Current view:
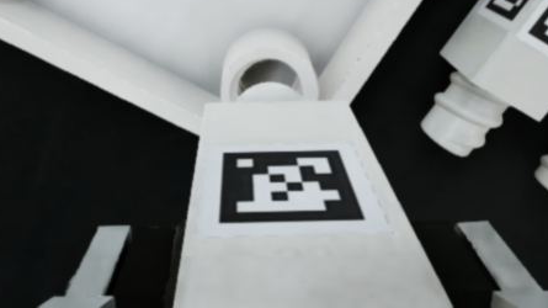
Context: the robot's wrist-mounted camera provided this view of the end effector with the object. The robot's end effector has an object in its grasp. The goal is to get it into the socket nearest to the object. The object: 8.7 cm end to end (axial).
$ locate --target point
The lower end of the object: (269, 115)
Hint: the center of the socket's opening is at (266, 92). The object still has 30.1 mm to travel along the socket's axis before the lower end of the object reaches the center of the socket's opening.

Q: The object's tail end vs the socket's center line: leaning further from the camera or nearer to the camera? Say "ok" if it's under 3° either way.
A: ok
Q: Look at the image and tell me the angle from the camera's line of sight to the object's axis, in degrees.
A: 25°
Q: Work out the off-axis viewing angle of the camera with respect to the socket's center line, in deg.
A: 23°
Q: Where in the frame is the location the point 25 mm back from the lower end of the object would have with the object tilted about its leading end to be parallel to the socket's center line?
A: (273, 163)
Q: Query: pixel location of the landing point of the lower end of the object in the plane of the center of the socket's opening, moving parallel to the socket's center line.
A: (265, 75)
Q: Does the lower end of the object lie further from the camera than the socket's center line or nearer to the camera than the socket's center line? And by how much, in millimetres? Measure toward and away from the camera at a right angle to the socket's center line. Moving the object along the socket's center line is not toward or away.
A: nearer, 6 mm
